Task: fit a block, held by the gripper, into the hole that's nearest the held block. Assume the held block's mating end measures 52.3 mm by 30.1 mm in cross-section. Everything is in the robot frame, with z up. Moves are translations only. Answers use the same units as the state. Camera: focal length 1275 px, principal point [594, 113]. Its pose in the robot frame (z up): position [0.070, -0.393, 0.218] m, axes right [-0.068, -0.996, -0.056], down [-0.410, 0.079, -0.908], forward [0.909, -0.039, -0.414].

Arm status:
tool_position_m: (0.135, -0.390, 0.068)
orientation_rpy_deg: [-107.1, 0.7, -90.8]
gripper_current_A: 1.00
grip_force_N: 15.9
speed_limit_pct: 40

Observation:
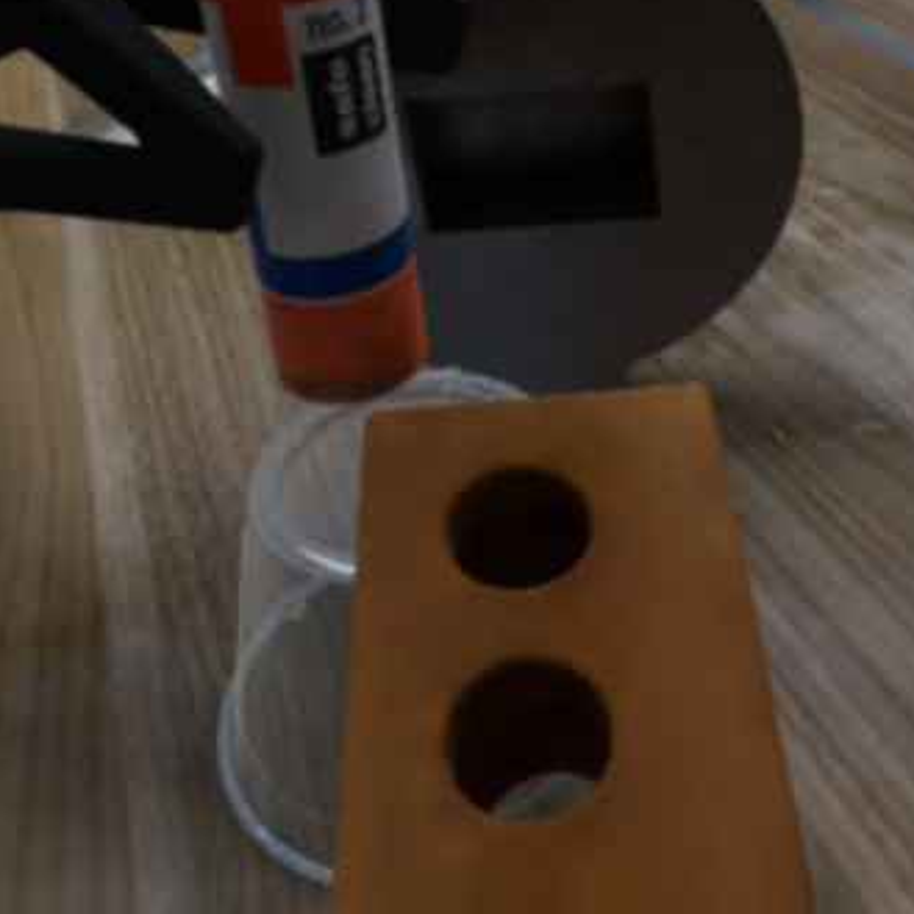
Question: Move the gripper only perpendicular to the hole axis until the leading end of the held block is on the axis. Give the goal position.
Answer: (0.135, -0.391, 0.067)
